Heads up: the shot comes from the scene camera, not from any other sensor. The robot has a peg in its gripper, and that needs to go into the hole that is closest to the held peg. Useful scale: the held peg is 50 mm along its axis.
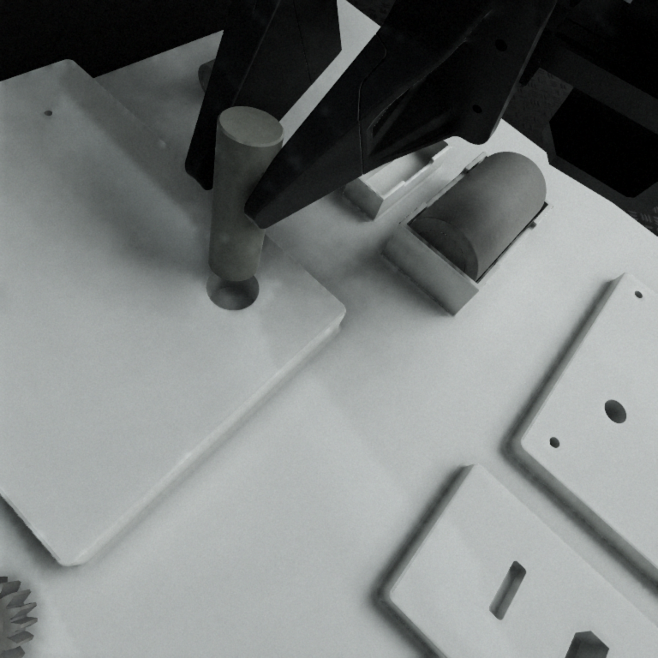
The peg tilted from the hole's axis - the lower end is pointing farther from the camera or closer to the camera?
Closer

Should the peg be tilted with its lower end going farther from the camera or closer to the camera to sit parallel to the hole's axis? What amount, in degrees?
8° farther

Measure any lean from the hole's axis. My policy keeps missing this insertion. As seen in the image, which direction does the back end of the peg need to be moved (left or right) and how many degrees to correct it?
Left, 3 degrees

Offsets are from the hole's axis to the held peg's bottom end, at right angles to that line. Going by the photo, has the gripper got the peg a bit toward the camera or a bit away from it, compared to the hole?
A bit away from the camera, 7.5 mm.

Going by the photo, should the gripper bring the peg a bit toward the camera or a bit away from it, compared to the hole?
A bit toward the camera, 7.5 mm.
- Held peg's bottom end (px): (233, 263)
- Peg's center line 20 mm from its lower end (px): (239, 217)
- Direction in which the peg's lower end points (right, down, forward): [-0.26, 0.56, 0.79]
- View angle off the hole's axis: 31°
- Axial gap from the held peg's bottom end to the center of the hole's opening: 2.9 mm
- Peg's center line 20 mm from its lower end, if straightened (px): (235, 224)
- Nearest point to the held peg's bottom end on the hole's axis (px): (233, 282)
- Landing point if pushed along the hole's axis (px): (233, 268)
